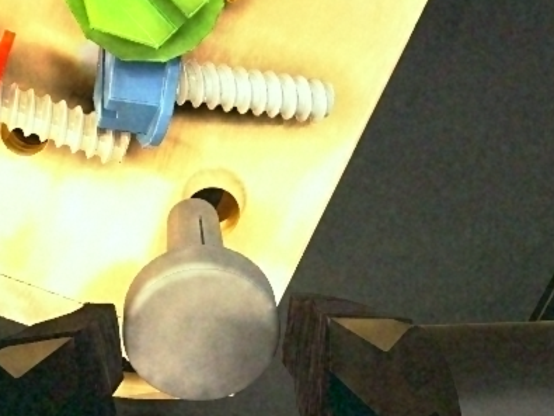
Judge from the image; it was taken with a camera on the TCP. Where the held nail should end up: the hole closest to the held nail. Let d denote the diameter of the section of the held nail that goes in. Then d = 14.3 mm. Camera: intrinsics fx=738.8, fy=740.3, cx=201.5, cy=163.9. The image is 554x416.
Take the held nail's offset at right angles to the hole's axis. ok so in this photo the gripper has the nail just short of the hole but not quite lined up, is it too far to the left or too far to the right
too far to the left
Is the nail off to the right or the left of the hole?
It's off to the left.
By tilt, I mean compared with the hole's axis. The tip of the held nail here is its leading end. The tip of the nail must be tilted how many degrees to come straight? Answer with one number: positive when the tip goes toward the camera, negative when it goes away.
-5°
